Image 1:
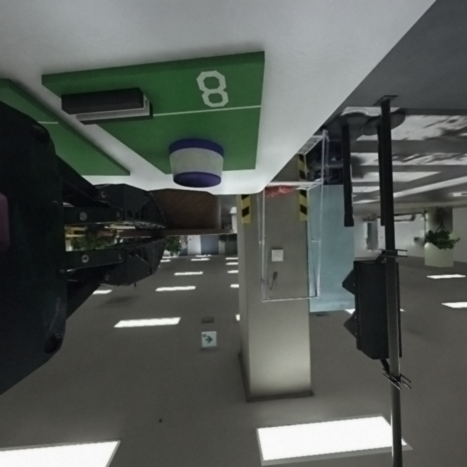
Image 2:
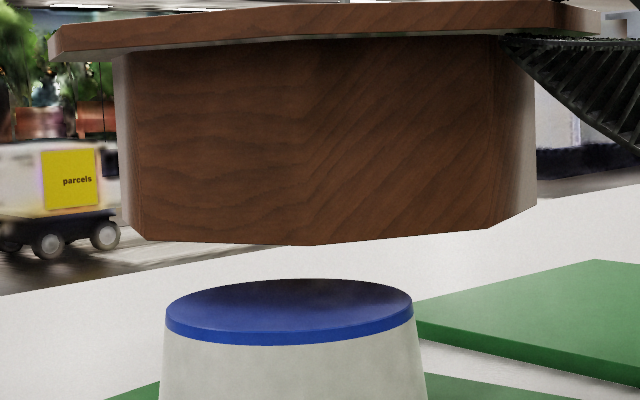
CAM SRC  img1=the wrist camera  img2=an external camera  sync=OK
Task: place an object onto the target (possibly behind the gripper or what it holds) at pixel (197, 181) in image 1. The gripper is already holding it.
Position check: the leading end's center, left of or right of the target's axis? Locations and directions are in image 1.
Left

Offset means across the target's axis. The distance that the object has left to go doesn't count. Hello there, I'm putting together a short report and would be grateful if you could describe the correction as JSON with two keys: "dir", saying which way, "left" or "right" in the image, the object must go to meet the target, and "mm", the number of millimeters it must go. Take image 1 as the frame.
{"dir": "right", "mm": 25.4}

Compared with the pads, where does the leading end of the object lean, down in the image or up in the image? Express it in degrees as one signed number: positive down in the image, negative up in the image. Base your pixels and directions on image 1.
-88

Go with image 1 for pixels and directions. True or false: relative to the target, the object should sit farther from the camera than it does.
False

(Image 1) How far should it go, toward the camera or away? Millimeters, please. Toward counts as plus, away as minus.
+20.6 mm

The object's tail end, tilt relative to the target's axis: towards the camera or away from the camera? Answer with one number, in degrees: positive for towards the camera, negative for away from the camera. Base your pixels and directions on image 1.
0

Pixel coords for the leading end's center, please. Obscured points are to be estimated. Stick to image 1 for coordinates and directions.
(178, 198)

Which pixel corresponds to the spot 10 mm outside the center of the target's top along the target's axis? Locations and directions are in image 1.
(197, 189)

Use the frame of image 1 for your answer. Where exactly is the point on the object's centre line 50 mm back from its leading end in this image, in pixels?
(179, 235)

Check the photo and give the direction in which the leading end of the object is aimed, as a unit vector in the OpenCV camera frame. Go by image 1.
[-0.04, -1.00, 0.00]

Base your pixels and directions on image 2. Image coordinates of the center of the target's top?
(289, 301)

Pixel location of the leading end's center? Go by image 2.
(326, 212)

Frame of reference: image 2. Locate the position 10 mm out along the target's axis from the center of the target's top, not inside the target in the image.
(288, 260)

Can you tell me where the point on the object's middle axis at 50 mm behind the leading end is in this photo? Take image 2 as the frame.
(317, 25)

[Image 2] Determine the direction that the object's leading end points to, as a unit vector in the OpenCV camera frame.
[0.05, 0.99, 0.11]

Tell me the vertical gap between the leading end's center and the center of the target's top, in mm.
17.3 mm

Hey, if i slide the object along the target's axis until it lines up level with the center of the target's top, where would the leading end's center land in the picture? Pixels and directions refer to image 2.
(328, 275)

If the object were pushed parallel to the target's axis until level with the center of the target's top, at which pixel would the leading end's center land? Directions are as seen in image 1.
(177, 185)
